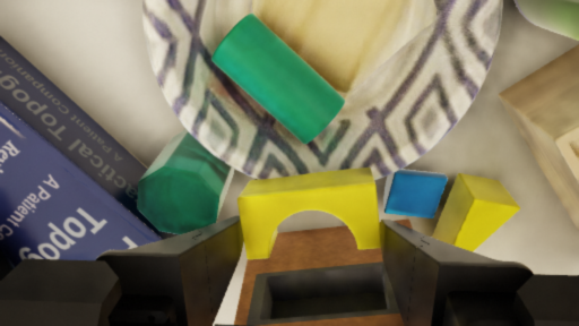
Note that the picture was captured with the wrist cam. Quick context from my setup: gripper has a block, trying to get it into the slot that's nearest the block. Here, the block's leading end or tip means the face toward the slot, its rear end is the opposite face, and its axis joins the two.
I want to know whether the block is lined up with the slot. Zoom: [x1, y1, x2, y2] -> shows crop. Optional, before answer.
[220, 96, 450, 326]
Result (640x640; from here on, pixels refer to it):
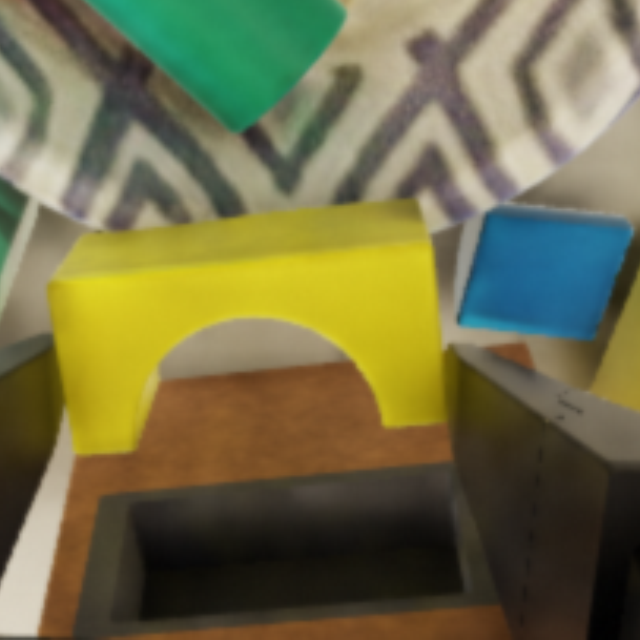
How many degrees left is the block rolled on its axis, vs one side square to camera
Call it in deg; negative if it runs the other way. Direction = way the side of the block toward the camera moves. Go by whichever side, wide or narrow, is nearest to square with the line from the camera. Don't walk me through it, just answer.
+5
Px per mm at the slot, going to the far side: 3.9
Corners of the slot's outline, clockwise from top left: (127, 502), (449, 472), (475, 593), (109, 623)
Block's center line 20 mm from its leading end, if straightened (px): (246, 305)
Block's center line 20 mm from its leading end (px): (248, 294)
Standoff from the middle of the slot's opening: 30.4 mm
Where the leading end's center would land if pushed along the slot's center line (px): (285, 542)
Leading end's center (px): (262, 405)
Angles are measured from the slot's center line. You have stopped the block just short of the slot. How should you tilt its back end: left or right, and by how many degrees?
Left, 2°
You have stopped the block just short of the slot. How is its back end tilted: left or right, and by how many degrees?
Right, 2°
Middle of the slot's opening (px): (287, 544)
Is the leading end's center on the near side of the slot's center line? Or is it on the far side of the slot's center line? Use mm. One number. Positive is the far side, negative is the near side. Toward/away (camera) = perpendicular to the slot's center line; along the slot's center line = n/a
+0.7
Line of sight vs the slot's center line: 48 degrees
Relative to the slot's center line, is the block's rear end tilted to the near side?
No
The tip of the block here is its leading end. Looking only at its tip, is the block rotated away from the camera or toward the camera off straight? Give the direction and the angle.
Toward the camera, 12°
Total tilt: 12 degrees
